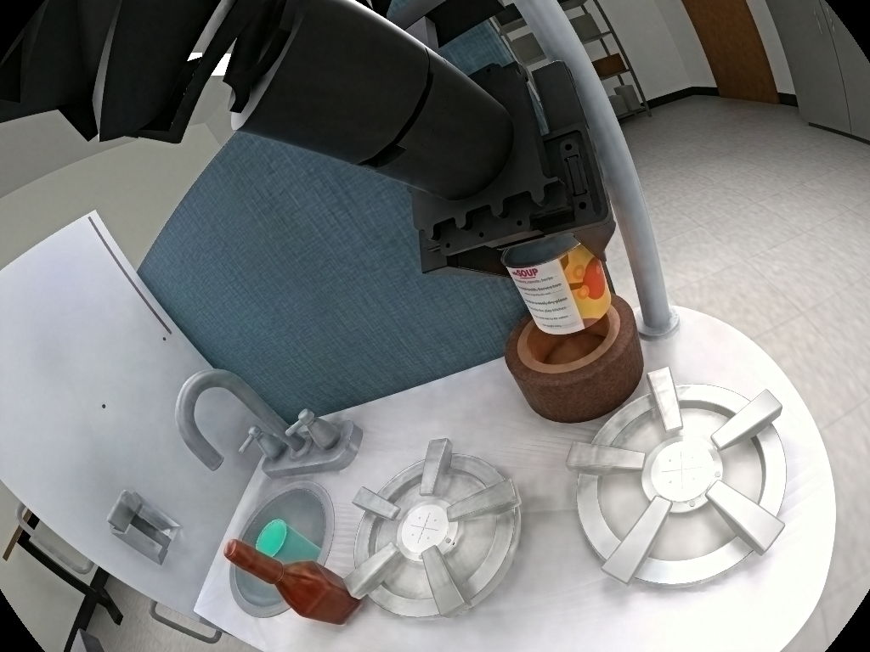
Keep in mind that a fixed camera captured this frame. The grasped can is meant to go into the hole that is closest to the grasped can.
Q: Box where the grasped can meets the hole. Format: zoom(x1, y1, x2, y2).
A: zoom(470, 220, 670, 420)
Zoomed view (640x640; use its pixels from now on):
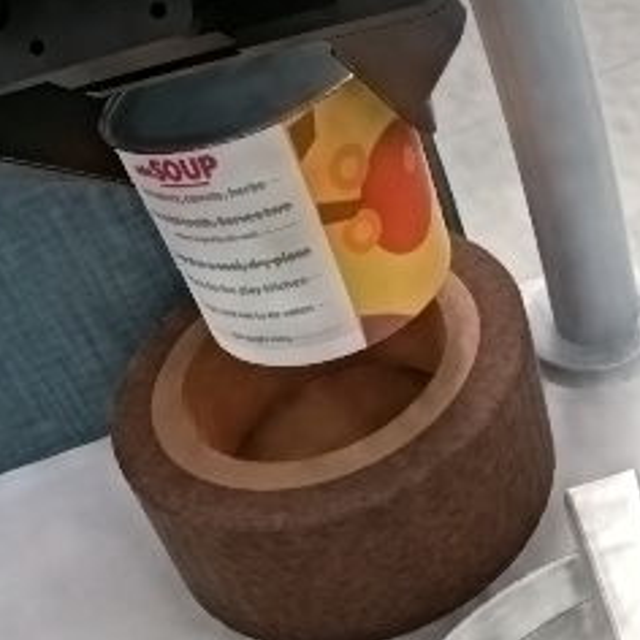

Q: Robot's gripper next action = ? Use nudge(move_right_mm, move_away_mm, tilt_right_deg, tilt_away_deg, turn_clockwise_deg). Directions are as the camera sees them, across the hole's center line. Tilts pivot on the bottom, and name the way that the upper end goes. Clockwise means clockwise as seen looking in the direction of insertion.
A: nudge(-10.3, -4.4, 0, -1, 0)
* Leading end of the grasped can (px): [327, 278]
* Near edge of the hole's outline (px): [342, 448]
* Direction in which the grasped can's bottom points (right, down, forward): [0.50, 0.75, 0.43]
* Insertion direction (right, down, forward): [0.50, 0.74, 0.45]

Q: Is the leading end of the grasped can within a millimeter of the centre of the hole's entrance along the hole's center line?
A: No
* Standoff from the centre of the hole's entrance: 15.6 mm
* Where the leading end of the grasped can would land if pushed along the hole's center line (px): [347, 330]
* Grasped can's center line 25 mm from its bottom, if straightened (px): [292, 188]
